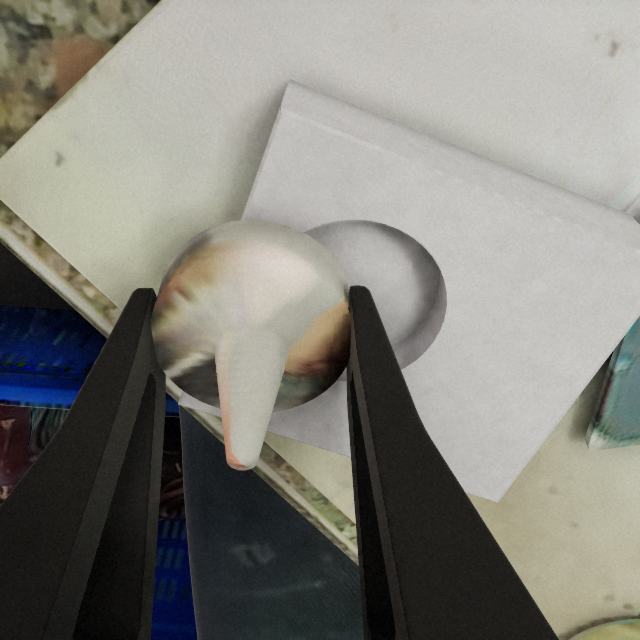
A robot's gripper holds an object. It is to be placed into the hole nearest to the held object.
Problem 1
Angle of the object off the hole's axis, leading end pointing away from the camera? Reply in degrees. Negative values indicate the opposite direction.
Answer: -5
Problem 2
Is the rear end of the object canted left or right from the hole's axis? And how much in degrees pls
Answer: 4° right
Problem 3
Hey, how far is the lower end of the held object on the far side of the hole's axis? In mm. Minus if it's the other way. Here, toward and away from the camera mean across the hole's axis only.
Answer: -1.5
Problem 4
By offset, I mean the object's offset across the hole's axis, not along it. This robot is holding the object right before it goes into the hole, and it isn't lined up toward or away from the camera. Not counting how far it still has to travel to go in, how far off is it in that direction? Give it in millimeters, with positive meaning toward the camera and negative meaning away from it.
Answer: +1.5 mm
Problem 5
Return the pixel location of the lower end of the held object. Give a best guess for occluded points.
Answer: [255, 300]
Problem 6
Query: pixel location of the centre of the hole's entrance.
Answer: [352, 306]
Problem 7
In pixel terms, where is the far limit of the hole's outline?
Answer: [342, 381]
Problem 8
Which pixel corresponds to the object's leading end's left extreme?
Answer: [161, 295]
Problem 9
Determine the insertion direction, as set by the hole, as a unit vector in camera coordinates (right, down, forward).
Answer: [0.03, -0.53, 0.85]
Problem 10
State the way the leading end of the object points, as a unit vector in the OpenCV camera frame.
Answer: [-0.03, -0.61, 0.79]
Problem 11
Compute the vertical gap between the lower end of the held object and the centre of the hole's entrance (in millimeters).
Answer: 3.9
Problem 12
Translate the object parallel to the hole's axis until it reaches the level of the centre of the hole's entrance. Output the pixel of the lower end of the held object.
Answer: [258, 291]
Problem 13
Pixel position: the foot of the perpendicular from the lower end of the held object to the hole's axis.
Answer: [352, 316]
